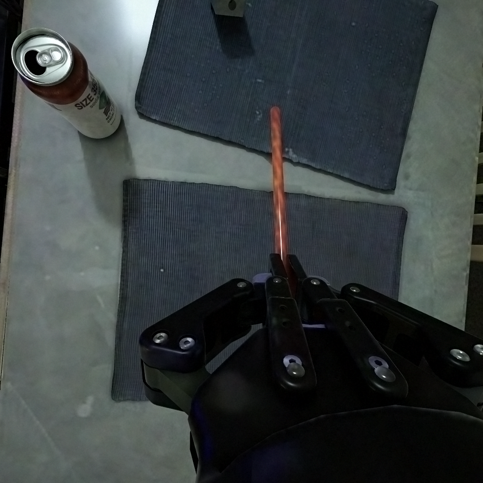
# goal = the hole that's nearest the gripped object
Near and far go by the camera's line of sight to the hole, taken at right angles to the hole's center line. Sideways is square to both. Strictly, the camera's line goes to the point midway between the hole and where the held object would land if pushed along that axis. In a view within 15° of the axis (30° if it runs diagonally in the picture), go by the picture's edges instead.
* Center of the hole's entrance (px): (232, 5)
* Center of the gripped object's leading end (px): (275, 110)
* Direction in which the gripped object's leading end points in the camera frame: [0.03, -0.91, 0.42]
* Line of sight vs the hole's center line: 23°
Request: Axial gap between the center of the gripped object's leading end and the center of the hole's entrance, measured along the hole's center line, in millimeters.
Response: Can't tell exactly at this size: about 214 to 263 mm. A closer look would help.
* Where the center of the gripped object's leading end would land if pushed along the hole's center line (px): (227, 4)
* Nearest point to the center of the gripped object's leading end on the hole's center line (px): (281, 110)
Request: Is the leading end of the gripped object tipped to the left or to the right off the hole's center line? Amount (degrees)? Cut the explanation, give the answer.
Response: Right, 14°
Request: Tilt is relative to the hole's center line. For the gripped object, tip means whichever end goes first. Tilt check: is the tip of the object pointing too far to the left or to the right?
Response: right
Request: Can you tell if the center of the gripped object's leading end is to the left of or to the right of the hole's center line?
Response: Left
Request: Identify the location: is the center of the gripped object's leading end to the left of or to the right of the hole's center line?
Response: Left
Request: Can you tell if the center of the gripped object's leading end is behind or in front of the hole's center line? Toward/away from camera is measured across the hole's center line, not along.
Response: In front
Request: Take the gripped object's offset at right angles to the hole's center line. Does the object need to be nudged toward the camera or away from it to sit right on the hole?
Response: Away from it
